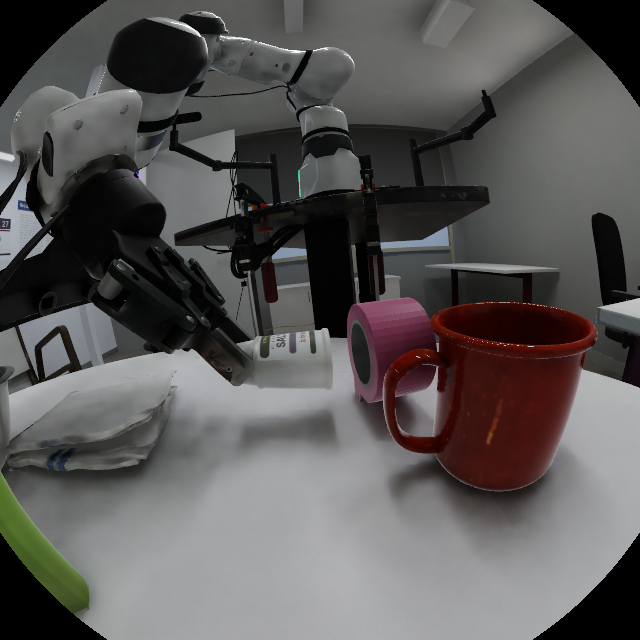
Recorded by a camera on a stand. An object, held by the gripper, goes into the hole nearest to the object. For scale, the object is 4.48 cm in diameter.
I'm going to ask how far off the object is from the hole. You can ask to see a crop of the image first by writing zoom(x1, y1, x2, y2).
zoom(240, 230, 420, 410)
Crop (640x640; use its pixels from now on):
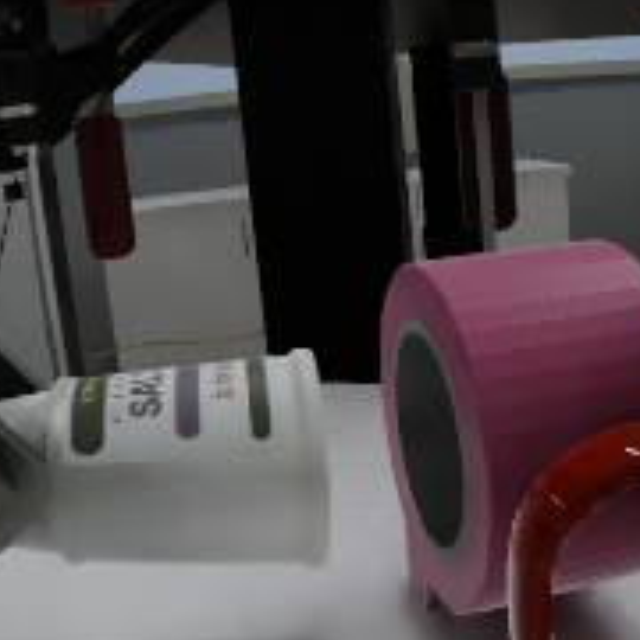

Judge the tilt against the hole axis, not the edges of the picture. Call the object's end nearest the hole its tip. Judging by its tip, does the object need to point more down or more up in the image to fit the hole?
up

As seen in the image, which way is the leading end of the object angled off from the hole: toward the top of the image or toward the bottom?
bottom

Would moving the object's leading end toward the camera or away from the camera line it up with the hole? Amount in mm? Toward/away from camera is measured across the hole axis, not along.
Hard to tell from this view: probably between 5.0 mm toward and 7.0 mm away. I'd look again from closer, or from another side.

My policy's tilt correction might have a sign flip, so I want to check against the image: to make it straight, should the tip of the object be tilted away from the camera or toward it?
The tip should be tilted away from the camera.

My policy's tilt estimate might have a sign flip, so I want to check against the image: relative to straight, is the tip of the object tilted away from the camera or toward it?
The tip is tilted toward the camera.

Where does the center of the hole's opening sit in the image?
[426, 440]

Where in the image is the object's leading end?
[319, 458]

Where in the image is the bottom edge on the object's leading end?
[328, 568]

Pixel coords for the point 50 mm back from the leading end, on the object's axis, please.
[72, 475]

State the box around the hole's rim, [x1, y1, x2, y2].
[395, 331, 463, 549]

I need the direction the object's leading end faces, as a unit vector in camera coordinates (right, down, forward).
[1.00, -0.07, 0.05]

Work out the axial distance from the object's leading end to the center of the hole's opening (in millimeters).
22.7 mm

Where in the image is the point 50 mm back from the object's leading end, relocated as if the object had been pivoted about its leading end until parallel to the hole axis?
[71, 494]

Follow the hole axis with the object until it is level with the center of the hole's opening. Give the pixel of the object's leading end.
[427, 440]
